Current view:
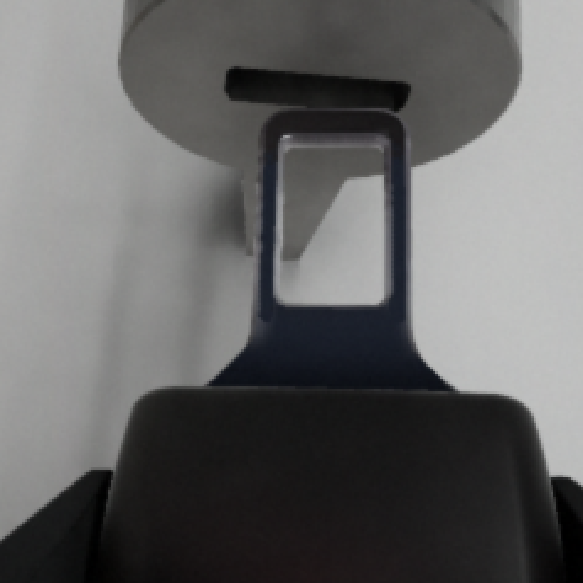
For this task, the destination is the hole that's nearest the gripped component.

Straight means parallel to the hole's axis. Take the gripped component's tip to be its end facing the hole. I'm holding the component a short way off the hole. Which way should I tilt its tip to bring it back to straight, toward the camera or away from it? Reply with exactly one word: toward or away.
toward
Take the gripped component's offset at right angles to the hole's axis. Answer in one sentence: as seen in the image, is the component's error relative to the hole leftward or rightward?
Its error is rightward.
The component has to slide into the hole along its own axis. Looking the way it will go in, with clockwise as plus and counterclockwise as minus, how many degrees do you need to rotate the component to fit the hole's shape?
+8°
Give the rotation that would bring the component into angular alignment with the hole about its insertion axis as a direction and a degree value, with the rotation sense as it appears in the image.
clockwise 8 deg
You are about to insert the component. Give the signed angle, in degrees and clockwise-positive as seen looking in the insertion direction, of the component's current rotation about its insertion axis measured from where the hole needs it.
-8°
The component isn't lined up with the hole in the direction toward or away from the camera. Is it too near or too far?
Too near
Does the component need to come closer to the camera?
No.
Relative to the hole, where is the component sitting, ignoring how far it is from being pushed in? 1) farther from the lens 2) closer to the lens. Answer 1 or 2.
2
